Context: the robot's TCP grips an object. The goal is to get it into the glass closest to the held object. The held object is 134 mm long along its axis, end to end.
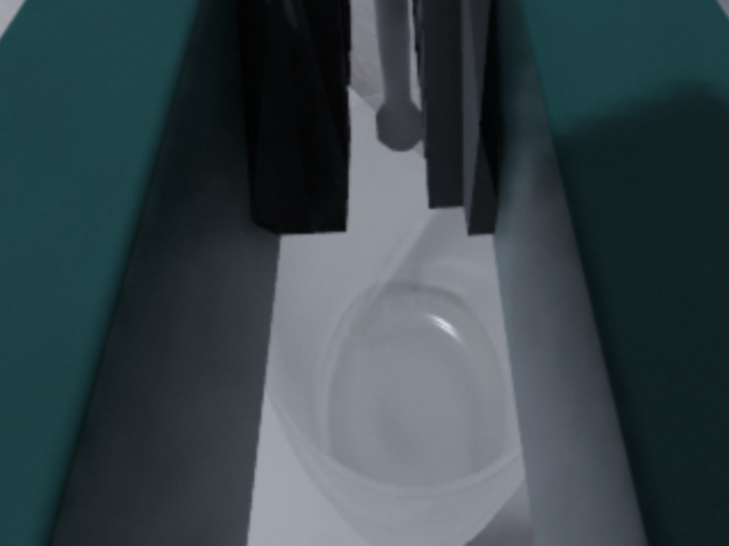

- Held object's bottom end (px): (401, 149)
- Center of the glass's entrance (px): (411, 257)
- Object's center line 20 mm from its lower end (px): (397, 96)
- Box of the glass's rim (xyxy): [251, 96, 573, 484]
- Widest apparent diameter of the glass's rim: 390 px
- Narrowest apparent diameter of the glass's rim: 320 px
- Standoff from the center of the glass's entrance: 33.3 mm
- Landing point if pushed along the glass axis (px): (405, 226)
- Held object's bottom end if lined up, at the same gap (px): (407, 180)
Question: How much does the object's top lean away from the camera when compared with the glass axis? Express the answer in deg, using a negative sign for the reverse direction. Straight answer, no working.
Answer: -2
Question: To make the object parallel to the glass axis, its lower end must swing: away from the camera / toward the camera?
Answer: Toward
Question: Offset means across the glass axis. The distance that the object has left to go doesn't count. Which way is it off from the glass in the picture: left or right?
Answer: Left
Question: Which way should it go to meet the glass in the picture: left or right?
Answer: Right
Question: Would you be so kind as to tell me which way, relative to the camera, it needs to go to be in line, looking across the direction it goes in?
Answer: Toward the camera
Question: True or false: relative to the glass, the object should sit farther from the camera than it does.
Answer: False
